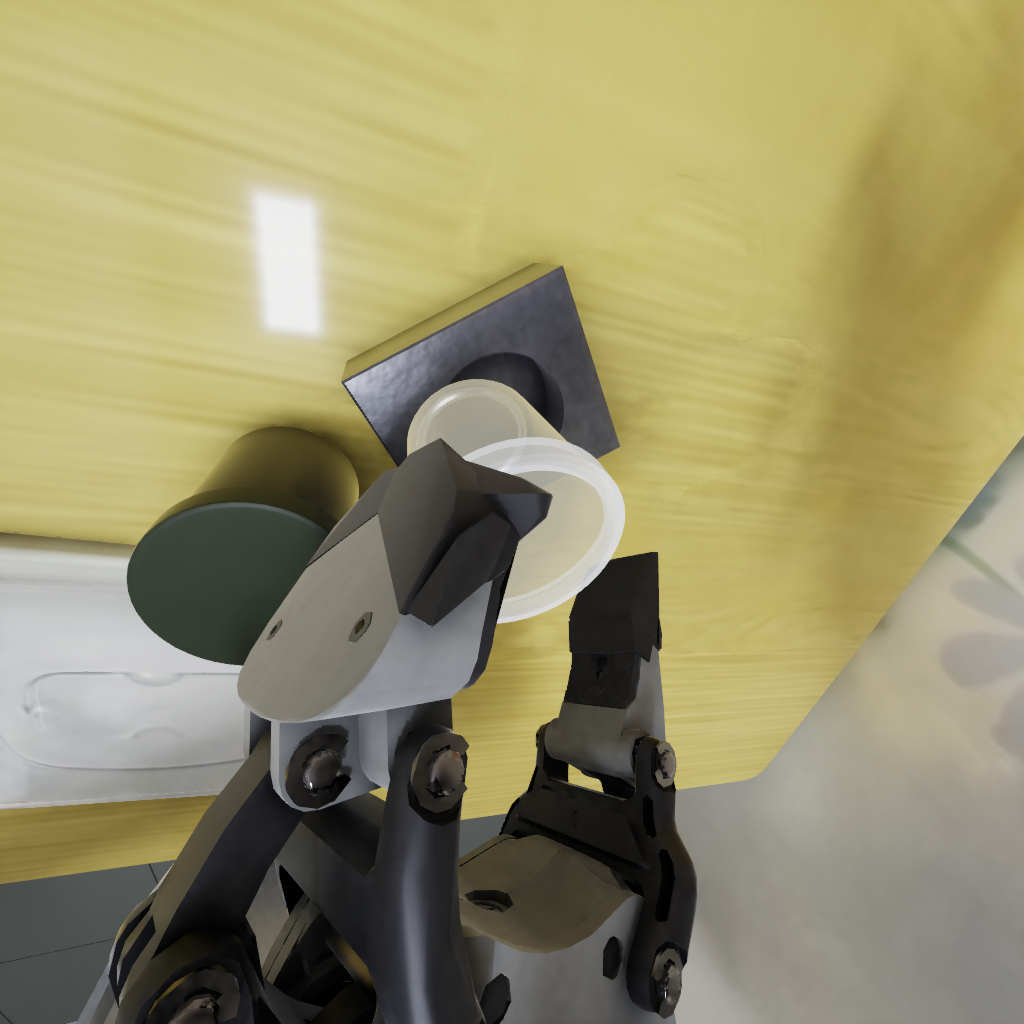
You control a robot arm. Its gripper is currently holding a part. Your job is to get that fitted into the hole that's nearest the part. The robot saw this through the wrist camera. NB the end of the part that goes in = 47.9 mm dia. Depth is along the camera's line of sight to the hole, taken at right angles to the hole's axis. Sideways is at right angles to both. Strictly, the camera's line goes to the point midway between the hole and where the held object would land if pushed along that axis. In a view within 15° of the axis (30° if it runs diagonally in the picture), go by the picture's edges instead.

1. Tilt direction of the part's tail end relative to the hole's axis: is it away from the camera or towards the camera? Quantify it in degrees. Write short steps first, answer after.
If it were straight, the part would be seen about 23° from end-on
It's seen about 33° from end-on
Its tail end leans 33 - 23 = 10° away from the camera, so its leading end points towards the camera
So: 10 deg away

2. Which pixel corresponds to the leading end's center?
(471, 437)

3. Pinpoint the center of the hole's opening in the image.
(502, 419)

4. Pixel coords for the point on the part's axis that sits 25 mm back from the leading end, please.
(490, 479)

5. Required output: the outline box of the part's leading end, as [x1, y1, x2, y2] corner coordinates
[407, 377, 531, 488]

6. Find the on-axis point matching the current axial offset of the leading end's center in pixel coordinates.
(512, 432)

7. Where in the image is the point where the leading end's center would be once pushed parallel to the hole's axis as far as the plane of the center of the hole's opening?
(465, 423)

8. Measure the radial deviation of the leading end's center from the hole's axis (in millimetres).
14.5
